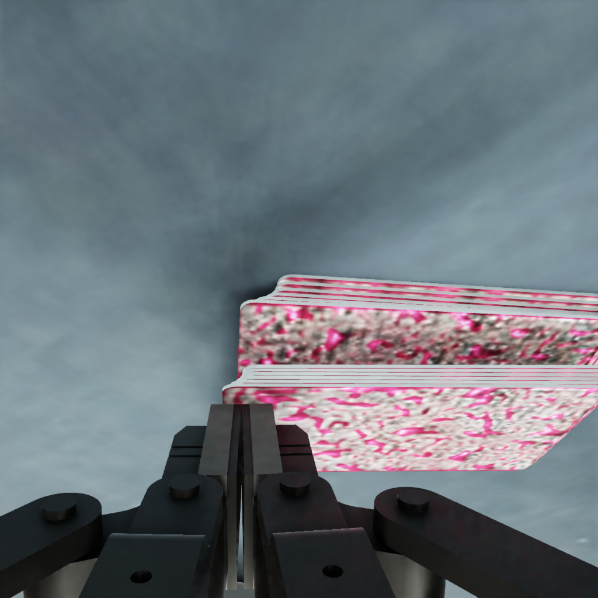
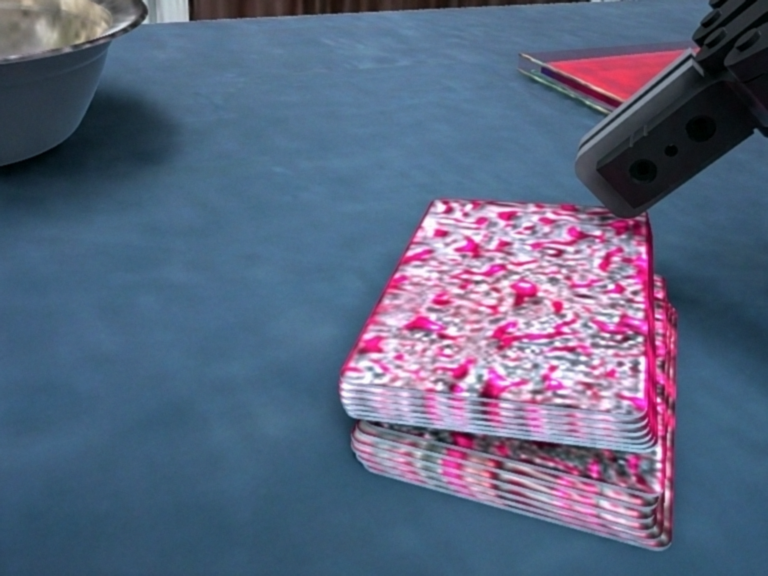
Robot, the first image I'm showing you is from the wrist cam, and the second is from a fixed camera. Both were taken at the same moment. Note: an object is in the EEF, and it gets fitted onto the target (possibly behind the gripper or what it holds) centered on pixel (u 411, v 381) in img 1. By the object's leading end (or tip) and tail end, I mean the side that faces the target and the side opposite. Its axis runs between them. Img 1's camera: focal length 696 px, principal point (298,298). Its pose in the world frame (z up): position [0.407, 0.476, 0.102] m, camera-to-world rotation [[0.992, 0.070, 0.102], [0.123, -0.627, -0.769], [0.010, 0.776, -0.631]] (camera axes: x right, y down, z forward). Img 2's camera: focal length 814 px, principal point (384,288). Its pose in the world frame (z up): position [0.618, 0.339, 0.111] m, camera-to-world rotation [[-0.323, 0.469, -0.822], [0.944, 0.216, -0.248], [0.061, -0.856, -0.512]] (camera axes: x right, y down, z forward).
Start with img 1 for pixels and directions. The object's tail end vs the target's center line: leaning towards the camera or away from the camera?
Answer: Away
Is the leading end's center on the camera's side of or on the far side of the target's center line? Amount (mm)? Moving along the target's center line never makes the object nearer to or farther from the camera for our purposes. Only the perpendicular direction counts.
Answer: 4.9 mm to the far side
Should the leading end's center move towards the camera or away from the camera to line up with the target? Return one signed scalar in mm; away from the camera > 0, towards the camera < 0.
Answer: -4.9
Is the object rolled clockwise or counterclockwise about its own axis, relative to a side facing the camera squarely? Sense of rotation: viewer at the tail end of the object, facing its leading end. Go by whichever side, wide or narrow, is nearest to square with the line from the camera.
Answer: Clockwise
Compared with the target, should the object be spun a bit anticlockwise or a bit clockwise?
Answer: clockwise
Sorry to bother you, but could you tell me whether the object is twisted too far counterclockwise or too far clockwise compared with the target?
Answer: Counterclockwise
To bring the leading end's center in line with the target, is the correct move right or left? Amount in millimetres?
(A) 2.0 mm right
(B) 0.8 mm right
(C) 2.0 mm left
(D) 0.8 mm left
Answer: B
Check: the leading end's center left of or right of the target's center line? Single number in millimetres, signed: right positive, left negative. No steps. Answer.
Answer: -0.8
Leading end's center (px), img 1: (413,416)
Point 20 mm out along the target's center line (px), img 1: (421,451)
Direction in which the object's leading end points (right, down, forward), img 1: [-0.03, -0.85, 0.53]
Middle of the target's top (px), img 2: (535,339)
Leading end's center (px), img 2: (519,309)
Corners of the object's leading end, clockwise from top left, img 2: (432,219), (652,231), (658,455), (337,416)
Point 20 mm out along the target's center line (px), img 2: (549,265)
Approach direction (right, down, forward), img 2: [-0.06, 0.86, 0.51]
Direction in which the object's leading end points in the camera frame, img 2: [0.07, 0.86, 0.50]
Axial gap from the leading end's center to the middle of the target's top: 7.5 mm
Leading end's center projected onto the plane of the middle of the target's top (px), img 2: (514,336)
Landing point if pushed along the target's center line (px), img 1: (409,391)
